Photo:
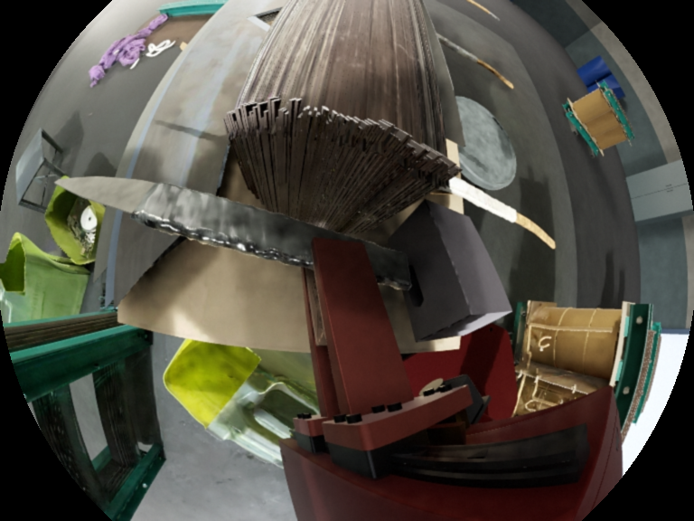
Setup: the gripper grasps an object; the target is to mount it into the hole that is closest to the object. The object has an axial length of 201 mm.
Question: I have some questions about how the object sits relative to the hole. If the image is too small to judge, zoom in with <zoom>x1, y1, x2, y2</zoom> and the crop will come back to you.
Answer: <zoom>200, 200, 440, 440</zoom>
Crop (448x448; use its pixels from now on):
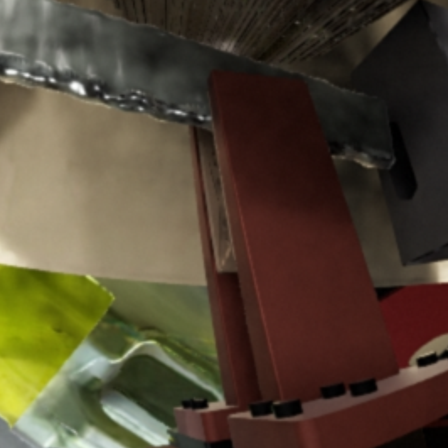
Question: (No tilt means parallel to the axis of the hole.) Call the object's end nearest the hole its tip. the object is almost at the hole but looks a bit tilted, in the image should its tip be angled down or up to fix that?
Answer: its tip should be angled up.
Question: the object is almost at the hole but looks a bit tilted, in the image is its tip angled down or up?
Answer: its tip is angled down.
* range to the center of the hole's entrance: 12.7 cm
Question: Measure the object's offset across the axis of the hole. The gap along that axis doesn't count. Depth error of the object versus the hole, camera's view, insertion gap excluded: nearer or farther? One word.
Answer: farther
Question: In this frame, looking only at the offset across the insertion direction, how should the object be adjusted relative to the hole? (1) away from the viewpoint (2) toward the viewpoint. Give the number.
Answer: 2
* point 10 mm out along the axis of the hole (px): (369, 159)
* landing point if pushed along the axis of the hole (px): (397, 136)
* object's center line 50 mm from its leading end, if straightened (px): (215, 113)
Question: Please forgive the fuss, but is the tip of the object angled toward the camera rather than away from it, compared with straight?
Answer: Yes
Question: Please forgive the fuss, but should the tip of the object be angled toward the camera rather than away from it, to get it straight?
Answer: No
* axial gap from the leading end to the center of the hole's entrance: 3.7 mm
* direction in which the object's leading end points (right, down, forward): [0.91, 0.25, 0.34]
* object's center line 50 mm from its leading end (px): (213, 86)
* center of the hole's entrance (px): (397, 161)
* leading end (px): (387, 134)
